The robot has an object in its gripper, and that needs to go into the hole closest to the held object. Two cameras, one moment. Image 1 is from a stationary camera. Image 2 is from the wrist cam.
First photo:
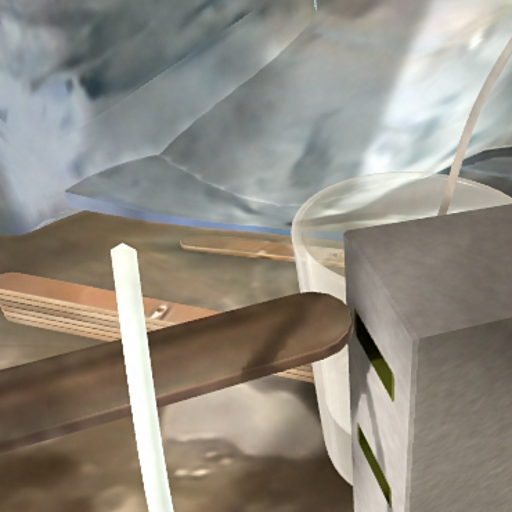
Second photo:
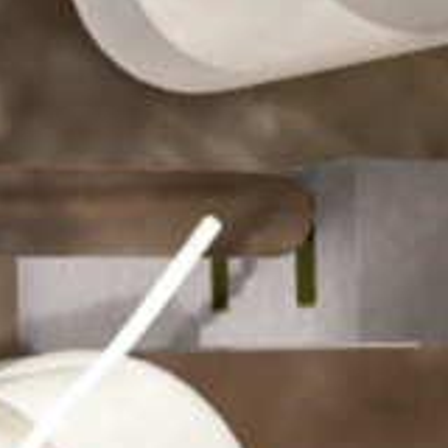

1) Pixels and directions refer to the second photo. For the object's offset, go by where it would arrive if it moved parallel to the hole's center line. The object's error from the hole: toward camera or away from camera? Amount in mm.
Toward camera, 3.2 mm.
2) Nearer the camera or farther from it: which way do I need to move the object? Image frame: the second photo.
Farther from it.
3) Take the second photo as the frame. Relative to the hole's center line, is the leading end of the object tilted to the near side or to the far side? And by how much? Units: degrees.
near side, 4.2°
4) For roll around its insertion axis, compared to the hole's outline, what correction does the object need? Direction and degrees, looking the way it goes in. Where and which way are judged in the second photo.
Counterclockwise 6.7°
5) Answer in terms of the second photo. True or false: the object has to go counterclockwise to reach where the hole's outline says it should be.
True.
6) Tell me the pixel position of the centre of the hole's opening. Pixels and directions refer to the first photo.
(373, 353)
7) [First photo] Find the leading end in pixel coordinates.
(350, 314)
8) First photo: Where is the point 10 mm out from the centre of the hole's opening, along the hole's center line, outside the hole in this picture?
(296, 371)
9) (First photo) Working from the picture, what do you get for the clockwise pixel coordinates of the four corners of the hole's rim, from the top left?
(355, 310), (392, 373), (391, 399), (356, 336)
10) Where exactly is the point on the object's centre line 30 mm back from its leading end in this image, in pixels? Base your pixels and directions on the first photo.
(100, 382)
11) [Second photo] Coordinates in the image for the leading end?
(310, 215)
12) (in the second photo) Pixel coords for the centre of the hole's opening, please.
(305, 250)
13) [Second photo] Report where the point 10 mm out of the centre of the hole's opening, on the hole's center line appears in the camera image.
(238, 249)
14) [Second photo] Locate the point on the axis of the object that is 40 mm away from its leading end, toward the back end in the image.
(14, 209)
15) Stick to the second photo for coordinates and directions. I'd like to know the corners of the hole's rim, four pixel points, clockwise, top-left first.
(295, 201), (313, 198), (315, 301), (296, 302)
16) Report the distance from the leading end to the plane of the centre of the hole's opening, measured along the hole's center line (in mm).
1.4 mm
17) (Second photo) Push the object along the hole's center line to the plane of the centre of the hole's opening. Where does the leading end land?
(320, 215)
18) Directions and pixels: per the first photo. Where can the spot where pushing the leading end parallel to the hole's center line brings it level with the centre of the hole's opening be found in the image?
(361, 311)
